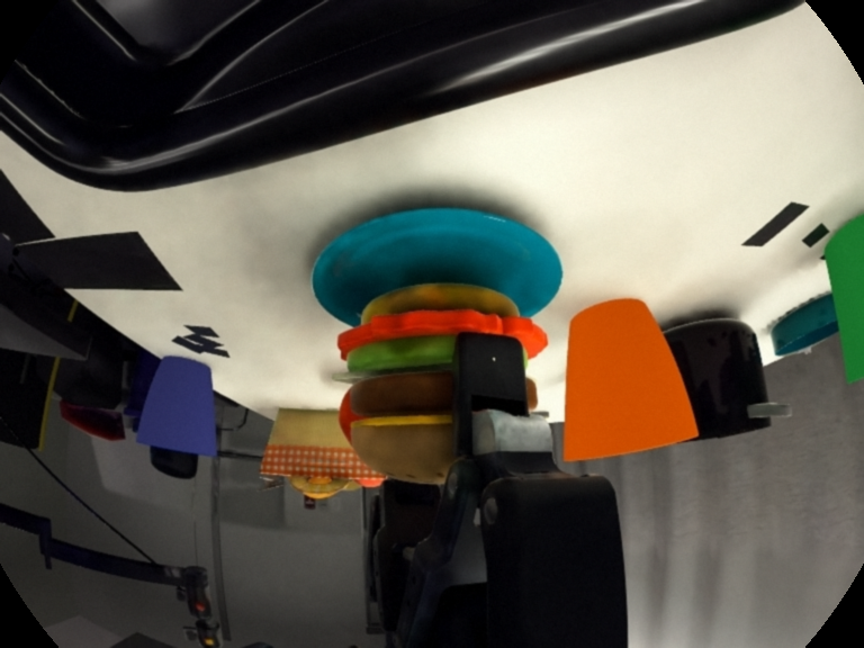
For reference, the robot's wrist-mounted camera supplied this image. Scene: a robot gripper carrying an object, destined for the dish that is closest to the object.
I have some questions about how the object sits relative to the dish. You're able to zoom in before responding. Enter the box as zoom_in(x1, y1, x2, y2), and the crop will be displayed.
zoom_in(170, 60, 660, 550)
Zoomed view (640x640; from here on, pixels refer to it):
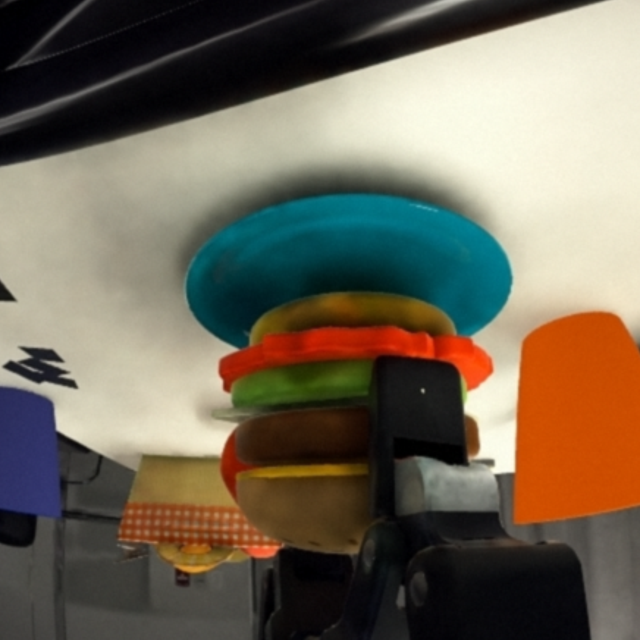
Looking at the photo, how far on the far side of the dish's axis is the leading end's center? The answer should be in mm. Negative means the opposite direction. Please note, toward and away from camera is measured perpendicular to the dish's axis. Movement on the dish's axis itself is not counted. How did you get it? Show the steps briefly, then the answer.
Leading end at x=353, y=329, dish at x=350, y=309
Gap along the axis ≈ 4.8 mm
Pushed straight in, it lands at x=352, y=315
Its miss has a component of 6.4 px away from the camera
Scale that way ≈ 1.5 px/mm
Offset = 6.4 / 1.5 = 4.3 mm
Answer: 4.3
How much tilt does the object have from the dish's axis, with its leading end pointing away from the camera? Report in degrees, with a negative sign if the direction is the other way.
-4
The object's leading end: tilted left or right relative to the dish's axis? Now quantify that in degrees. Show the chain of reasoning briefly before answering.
Leading end at x=353, y=329
50 mm back along its center line: x=357, y=496
If it were straight, that would be at x=360, y=496
The difference has a component of 3.0 px left
At about 3.62 px/mm, that's 3.0 / 3.62 = 0.8 mm
Its back end leans asin(0.8 / 50) = 1° that way, so its leading end points right
Answer: right, 1 deg
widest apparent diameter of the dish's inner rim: 295 px
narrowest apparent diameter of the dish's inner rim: 150 px
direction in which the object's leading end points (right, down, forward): [-0.02, -0.95, 0.32]
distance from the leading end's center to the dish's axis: 4.3 mm
